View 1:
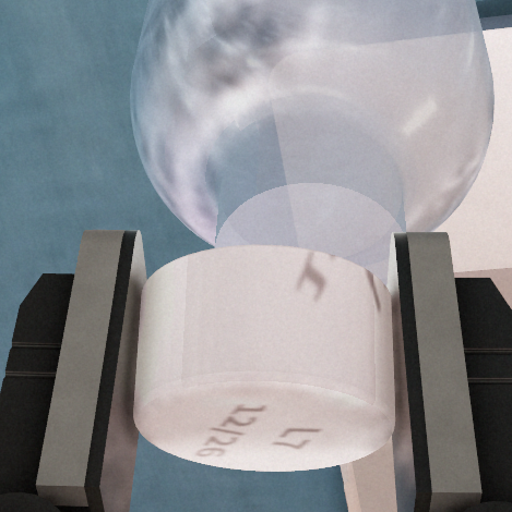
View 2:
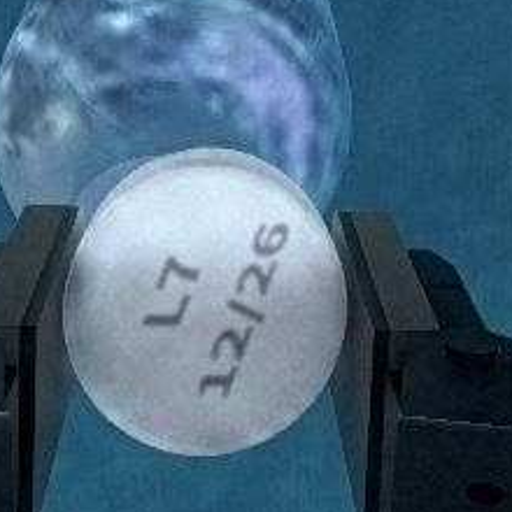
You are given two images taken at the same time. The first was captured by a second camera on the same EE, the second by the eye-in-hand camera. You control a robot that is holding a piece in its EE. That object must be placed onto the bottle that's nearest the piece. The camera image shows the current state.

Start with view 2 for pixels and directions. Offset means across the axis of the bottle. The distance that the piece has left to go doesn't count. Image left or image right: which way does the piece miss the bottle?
Image right
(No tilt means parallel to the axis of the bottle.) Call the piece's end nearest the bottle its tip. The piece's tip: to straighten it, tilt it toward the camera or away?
Toward, by 21.5°.
